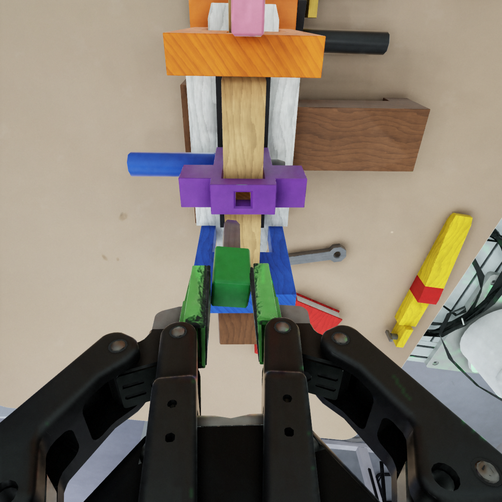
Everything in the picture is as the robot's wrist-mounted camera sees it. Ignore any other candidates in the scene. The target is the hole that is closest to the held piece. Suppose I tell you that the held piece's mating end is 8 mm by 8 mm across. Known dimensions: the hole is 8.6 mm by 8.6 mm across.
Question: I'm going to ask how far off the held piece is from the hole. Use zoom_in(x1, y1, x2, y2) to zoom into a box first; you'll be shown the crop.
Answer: zoom_in(190, 180, 290, 280)
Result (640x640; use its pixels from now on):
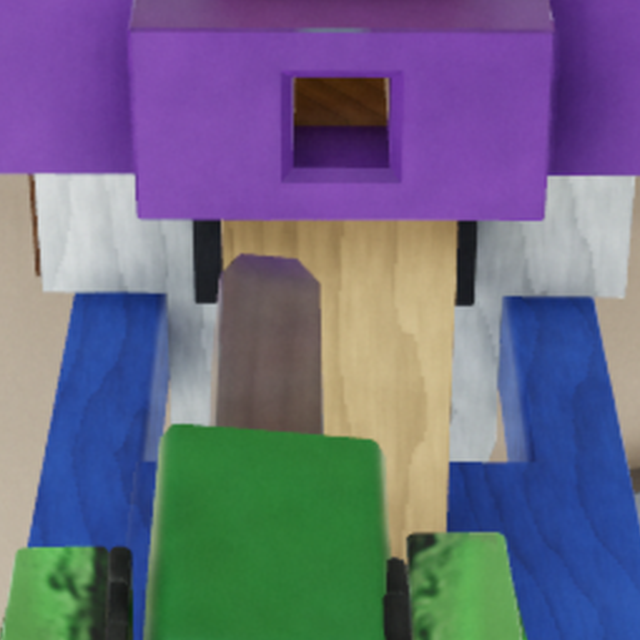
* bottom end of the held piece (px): x=266, y=279
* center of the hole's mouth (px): x=341, y=127
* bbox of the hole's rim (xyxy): [287, 77, 397, 176]
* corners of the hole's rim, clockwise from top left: x=287, y=77, x=397, y=77, x=395, y=176, x=287, y=176
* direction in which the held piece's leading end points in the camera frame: [-0.04, -0.64, 0.77]
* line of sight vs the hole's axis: 25.0°
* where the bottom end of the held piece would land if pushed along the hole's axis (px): x=269, y=200
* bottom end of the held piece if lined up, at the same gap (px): x=343, y=203

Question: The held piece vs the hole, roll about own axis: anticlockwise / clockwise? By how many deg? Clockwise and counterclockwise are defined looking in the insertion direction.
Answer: clockwise, 6.5°

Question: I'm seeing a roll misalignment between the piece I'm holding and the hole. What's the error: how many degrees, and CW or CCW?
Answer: 6.5° CW

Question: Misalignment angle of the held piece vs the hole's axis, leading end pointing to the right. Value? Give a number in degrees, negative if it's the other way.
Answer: -0.9

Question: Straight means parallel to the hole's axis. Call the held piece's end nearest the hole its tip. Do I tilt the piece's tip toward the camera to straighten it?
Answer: No.

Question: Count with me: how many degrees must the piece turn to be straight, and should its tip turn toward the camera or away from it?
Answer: 6.6 degrees, away from the camera.

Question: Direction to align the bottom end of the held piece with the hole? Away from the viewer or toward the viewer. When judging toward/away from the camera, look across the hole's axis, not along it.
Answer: toward

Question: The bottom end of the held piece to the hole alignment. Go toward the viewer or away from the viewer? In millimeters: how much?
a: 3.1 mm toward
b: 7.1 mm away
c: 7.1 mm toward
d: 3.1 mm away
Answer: c

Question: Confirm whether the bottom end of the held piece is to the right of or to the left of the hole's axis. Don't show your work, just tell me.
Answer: left
